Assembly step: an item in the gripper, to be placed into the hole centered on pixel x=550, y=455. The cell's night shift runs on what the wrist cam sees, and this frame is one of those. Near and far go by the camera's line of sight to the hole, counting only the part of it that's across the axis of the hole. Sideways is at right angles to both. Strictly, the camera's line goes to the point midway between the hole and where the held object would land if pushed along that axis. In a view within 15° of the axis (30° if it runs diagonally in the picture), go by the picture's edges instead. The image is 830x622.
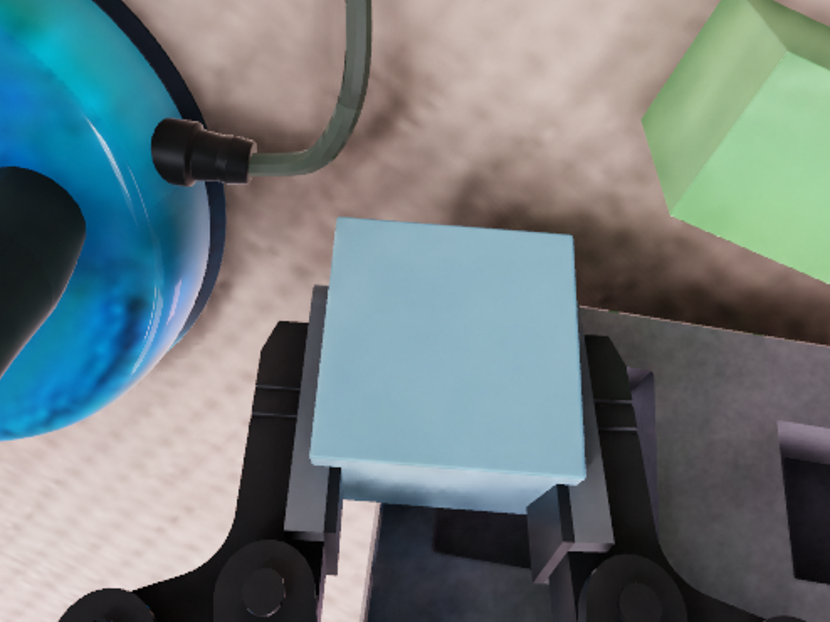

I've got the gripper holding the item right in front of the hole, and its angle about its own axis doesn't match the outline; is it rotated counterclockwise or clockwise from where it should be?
It's rotated 5° counterclockwise from where it should be.
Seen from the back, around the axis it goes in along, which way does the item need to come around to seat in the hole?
Clockwise
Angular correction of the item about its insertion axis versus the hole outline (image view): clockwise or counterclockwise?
clockwise
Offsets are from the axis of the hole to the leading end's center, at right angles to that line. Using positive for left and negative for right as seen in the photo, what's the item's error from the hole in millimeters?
+22 mm
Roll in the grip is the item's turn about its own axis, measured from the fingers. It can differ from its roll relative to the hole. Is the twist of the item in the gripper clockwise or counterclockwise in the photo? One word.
clockwise
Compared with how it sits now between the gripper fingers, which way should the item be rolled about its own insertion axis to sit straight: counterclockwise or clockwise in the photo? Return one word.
counterclockwise
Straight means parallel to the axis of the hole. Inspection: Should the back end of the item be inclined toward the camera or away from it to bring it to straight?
The back end should be inclined 3° away from the camera.
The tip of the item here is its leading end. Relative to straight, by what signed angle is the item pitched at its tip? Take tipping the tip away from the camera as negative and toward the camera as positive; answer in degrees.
-3°
